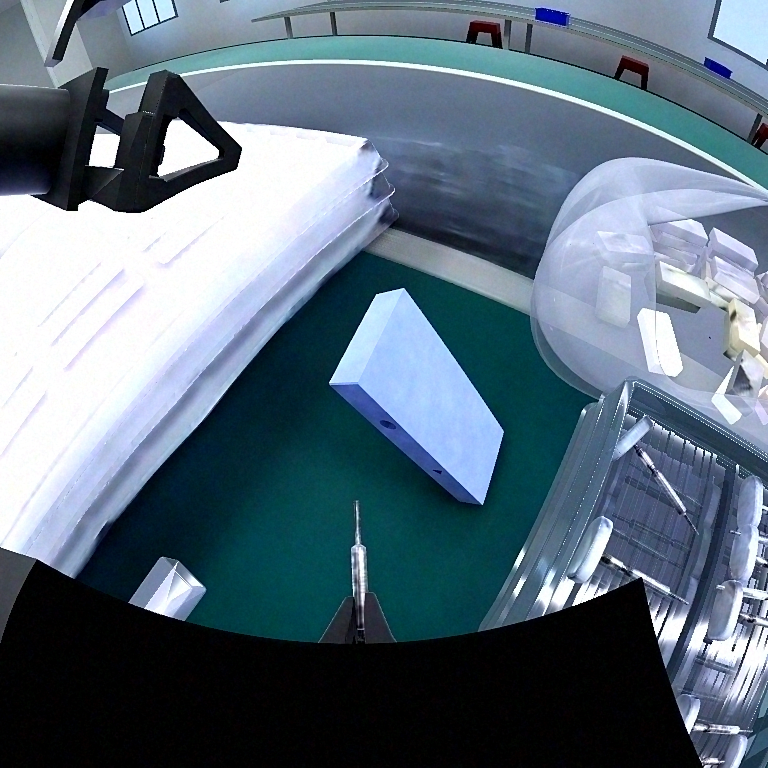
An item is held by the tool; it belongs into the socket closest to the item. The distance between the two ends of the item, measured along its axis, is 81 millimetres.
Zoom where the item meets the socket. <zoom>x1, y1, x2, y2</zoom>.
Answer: <zoom>230, 380, 430, 580</zoom>
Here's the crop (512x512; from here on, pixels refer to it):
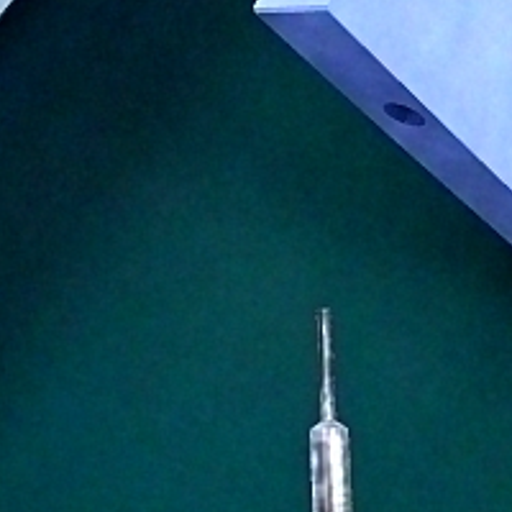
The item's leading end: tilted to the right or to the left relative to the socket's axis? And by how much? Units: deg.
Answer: left, 24.5 degrees
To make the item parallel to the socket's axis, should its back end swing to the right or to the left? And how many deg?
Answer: left, 24.5 degrees
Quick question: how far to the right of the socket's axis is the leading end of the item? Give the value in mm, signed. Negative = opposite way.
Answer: 0.2
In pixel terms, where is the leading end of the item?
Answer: [323, 307]
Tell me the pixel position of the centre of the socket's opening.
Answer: [404, 114]
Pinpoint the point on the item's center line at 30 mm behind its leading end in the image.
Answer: [332, 500]
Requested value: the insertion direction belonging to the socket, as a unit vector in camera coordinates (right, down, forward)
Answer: [0.36, -0.82, 0.45]
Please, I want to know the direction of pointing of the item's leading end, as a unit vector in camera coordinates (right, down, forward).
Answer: [-0.06, -0.89, 0.46]
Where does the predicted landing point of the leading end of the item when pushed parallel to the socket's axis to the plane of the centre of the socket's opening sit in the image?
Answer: [405, 115]
